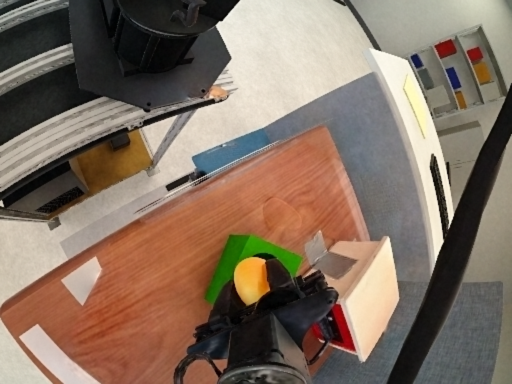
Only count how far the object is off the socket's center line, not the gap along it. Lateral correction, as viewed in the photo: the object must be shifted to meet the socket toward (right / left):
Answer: Right
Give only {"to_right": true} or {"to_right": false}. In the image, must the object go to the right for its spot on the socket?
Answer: {"to_right": true}
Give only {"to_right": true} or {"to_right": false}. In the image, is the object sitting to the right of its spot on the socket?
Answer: {"to_right": false}
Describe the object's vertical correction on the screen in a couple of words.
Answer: Move it up
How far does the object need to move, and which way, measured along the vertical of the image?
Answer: 1.8 mm toward the top
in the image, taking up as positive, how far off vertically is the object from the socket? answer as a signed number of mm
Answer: -1.8 mm
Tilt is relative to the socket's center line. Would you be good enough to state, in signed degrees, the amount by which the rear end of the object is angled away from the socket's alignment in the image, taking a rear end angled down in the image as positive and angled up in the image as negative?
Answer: +19°
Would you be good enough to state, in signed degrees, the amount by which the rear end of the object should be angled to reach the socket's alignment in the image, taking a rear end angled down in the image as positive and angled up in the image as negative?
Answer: -19°
